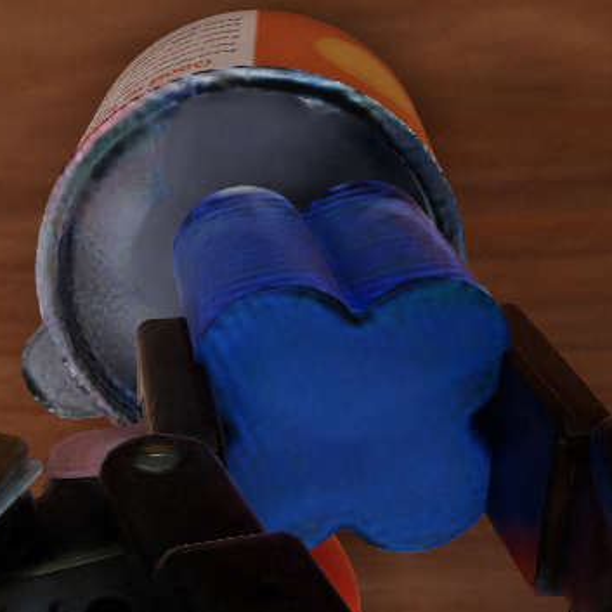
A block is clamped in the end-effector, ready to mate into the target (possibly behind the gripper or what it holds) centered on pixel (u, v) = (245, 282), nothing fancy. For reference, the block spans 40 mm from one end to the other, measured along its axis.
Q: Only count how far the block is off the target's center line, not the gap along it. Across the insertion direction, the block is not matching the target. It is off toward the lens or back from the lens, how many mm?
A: Back from the lens, 1.6 mm.
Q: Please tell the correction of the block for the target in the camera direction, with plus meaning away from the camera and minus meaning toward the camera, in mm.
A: -1.6 mm
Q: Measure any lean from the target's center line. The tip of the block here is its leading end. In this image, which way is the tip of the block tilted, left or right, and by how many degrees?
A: Left, 8 degrees
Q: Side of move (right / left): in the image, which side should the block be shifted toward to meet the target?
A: Left
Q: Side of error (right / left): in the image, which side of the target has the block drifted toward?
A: Right
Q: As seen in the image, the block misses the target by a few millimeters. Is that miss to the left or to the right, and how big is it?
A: To the right, 7.7 mm
